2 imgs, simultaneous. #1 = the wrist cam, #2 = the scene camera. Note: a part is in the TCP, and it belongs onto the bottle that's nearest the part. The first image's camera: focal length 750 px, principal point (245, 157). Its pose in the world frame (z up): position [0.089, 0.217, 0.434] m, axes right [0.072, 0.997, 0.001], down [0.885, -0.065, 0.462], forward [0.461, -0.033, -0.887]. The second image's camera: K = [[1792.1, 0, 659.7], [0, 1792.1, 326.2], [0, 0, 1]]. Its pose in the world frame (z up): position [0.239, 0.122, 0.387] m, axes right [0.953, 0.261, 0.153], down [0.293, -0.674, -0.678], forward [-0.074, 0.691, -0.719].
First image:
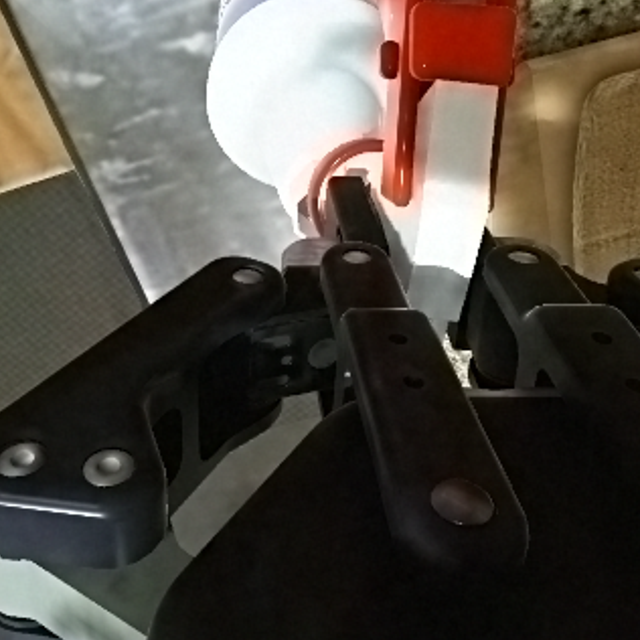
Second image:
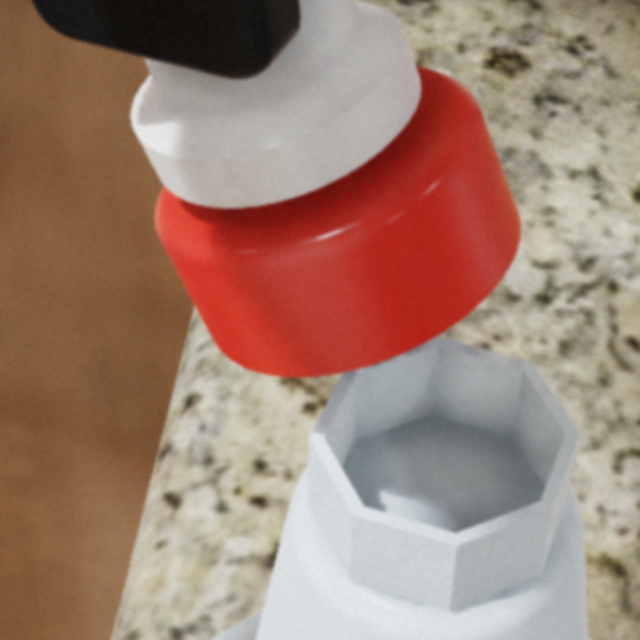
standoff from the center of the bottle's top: 13 mm
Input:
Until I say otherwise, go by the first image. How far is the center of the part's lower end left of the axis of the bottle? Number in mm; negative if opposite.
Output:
-10
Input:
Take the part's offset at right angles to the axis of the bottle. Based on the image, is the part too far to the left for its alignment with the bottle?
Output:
No
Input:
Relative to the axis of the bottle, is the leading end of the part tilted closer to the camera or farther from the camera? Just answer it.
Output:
farther
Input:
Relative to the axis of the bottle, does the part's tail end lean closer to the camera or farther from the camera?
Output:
closer
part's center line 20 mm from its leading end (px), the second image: (291, 102)
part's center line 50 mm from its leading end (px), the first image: (404, 225)
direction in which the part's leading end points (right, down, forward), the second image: [0.24, 0.75, 0.61]
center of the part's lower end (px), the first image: (367, 198)
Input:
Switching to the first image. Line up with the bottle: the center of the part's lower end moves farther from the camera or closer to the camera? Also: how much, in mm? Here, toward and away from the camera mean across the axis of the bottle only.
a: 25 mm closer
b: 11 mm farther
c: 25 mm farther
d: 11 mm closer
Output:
b
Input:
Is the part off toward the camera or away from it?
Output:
toward
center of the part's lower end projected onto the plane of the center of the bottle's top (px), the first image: (360, 175)
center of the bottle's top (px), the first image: (336, 213)
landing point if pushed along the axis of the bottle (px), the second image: (360, 350)
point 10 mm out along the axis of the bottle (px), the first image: (339, 232)
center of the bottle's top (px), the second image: (446, 435)
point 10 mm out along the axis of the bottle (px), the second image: (453, 370)
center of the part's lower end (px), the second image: (364, 266)
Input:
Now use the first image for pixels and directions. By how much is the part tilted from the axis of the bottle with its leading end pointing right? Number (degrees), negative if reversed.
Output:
-6
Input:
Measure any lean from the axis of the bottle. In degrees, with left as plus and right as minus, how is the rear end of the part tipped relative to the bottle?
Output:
-6°
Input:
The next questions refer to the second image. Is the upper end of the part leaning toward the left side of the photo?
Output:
Yes
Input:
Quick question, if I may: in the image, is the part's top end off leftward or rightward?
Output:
It is off 22° leftward.
